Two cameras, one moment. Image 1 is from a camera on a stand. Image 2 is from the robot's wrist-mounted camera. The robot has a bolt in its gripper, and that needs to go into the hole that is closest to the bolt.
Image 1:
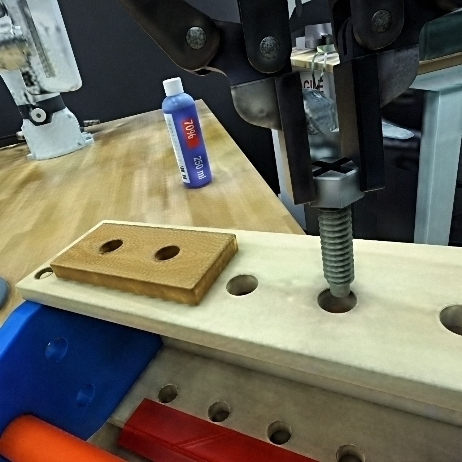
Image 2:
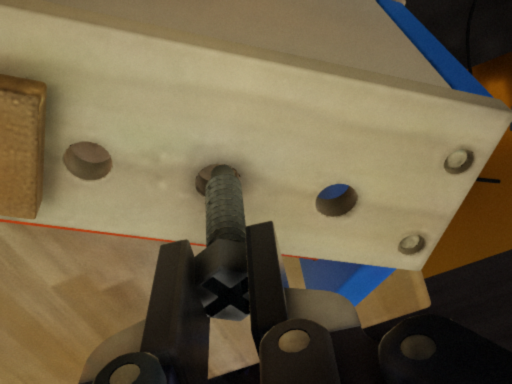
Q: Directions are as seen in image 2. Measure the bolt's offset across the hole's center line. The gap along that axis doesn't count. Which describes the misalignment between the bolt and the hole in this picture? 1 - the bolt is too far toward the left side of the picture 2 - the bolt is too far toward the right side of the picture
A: 2
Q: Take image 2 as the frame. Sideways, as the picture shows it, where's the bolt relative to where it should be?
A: Too far right
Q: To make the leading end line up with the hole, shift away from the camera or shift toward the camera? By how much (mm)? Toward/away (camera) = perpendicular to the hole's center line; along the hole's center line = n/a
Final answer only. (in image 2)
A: away, 4 mm
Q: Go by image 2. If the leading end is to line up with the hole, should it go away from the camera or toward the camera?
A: away
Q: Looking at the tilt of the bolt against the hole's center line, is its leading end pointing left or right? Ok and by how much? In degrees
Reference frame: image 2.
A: right, 1 deg
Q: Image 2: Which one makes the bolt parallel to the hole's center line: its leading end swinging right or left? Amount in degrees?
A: left, 1 deg
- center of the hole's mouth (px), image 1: [336, 299]
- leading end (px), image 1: [340, 291]
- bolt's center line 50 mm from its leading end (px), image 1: [331, 170]
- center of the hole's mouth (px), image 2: [218, 182]
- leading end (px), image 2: [222, 173]
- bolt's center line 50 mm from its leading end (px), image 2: [230, 292]
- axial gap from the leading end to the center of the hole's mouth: 0 mm
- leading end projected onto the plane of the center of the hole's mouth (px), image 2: [222, 172]
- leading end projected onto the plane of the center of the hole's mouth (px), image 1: [340, 292]
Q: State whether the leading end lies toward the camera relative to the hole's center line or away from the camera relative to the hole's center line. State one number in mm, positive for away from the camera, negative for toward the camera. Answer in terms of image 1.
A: +4
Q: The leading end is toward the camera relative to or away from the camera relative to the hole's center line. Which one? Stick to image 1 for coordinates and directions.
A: away
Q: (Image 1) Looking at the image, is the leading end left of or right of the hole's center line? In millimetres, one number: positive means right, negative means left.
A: +1
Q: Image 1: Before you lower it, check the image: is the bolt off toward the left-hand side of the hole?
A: No
